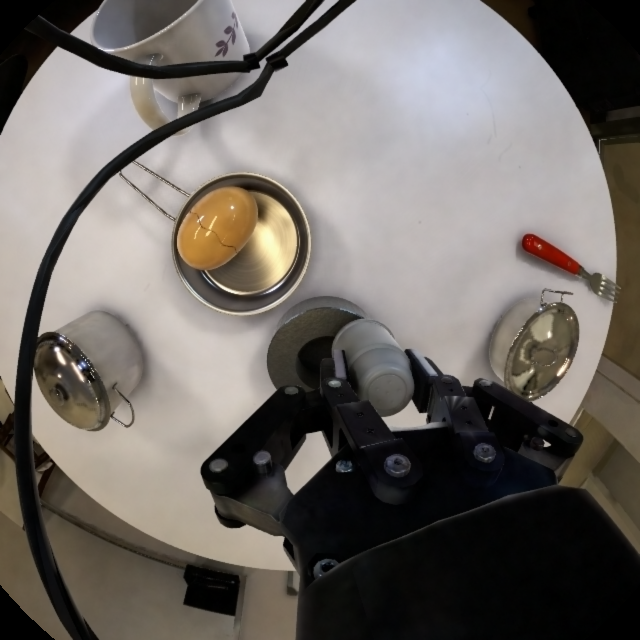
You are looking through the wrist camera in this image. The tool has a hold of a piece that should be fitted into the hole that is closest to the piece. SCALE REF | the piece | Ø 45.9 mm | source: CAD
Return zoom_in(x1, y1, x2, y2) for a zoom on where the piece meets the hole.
zoom_in(250, 260, 460, 470)
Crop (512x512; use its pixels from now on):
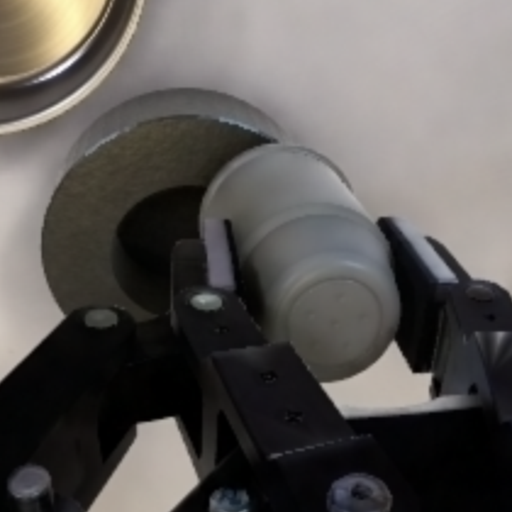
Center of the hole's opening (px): (187,256)
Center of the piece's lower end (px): (278,219)
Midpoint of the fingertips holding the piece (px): (299,253)
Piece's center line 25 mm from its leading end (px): (293,247)
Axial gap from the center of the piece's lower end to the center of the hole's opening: 5.6 mm
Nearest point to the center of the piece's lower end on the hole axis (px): (188,265)
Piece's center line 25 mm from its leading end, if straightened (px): (293,262)
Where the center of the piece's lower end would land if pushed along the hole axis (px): (274,211)

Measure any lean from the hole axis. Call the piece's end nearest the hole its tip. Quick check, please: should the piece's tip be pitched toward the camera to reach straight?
Yes

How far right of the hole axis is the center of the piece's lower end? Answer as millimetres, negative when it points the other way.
28.5

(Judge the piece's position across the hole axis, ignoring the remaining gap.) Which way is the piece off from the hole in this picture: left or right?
right

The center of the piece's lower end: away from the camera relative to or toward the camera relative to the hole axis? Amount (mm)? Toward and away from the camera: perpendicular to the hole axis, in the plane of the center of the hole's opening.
Toward, 8.1 mm

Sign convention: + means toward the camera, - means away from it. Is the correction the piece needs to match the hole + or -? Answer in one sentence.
The correction is -.
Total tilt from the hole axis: 9°
